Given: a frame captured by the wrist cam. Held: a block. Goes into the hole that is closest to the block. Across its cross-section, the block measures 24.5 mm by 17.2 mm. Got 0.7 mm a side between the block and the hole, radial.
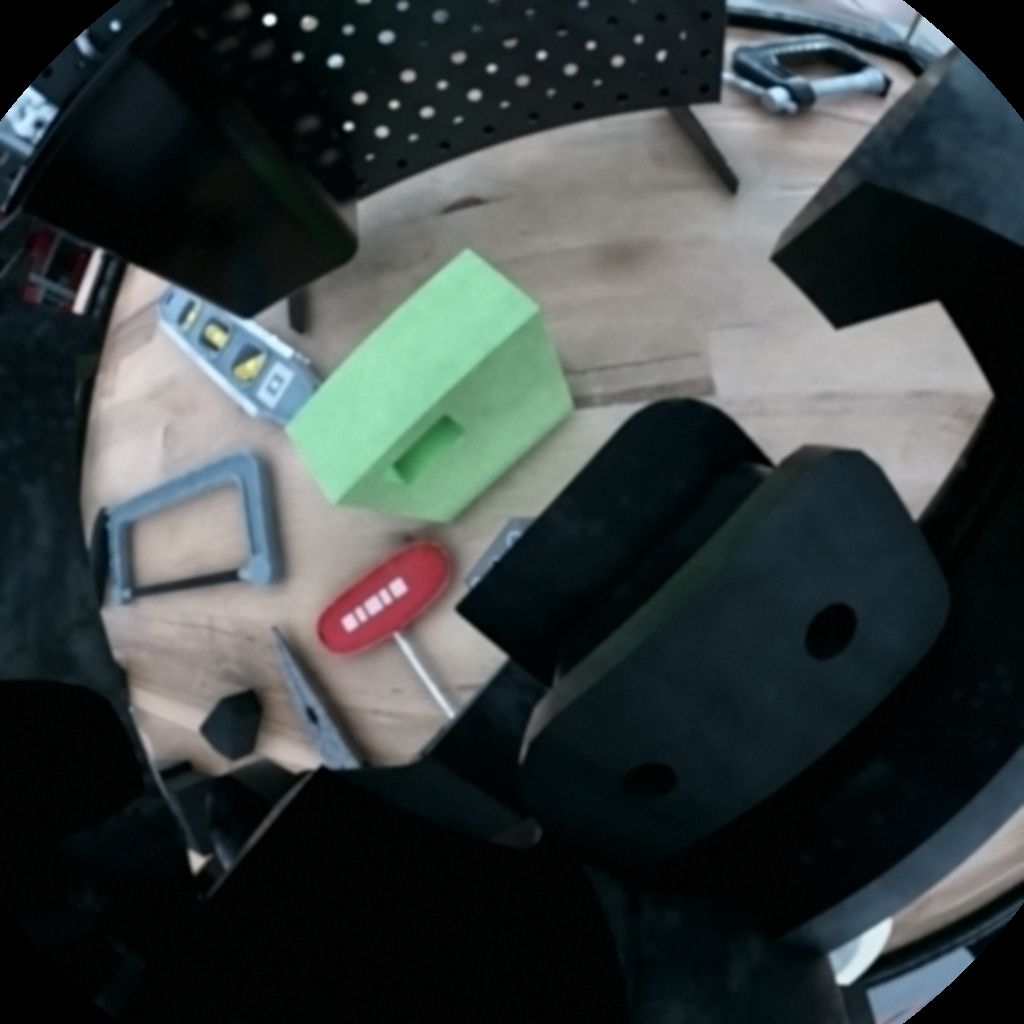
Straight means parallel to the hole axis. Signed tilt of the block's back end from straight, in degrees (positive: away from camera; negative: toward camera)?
-12°
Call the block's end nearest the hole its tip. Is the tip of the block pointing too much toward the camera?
No
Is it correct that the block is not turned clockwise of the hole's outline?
Yes
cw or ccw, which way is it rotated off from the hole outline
ccw
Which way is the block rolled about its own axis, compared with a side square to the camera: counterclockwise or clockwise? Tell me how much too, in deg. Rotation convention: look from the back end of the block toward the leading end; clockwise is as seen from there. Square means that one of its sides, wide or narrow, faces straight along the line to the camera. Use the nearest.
counterclockwise, 31°
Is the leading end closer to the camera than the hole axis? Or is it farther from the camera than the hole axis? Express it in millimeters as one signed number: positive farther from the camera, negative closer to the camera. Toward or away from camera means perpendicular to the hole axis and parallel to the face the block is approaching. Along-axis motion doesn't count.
0
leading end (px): (504, 547)
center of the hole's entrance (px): (425, 452)
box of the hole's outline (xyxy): [379, 413, 467, 486]
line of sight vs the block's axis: 69°
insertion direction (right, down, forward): [-0.63, -0.75, 0.22]
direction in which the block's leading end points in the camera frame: [-0.60, -0.69, 0.41]
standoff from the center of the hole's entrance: 37 mm
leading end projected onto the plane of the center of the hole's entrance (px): (425, 451)
